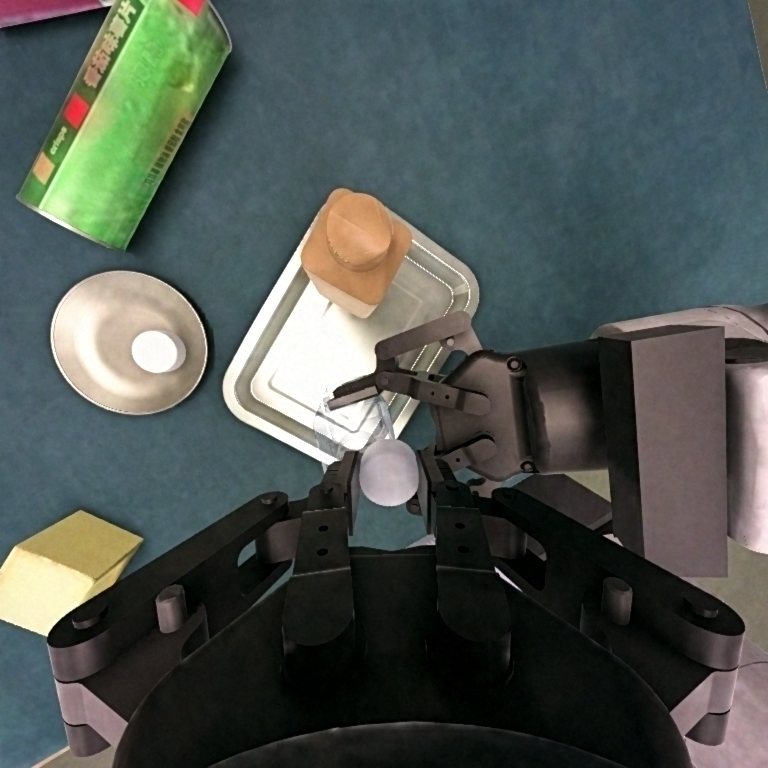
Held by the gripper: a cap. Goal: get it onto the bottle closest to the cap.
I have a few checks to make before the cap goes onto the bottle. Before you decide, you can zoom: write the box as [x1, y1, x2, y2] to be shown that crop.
[290, 360, 460, 530]
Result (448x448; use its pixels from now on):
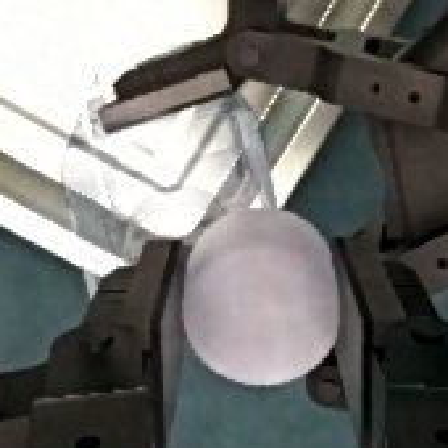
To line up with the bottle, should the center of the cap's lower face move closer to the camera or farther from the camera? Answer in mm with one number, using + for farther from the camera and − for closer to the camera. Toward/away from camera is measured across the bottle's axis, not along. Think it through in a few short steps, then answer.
Leading end at x=260, y=275, bottle at x=179, y=234
Gap along the axis ≈ 23.1 mm
Pushed straight on, it lands at x=247, y=234
Its miss has a component of 16.2 px farther from the camera
Scale that way ≈ 4.26 px/mm
Offset = 16.2 / 4.26 = 3.8 mm
Answer: -3.8
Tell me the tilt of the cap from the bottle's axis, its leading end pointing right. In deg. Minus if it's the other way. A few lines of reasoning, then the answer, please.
Leading end at x=260, y=275
10 mm back along its center line: x=261, y=301
If it were straight, that would be at x=268, y=297
The difference has a component of 6.7 px left
At about 5.41 px/mm, that's 6.7 / 5.41 = 1.2 mm
Its rear end leans asin(1.2 / 10) = 7° that way, so its leading end points right
Answer: 7
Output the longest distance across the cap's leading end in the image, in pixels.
149
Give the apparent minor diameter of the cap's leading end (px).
137
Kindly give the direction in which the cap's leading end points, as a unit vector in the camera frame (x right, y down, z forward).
[-0.01, -0.21, 0.98]
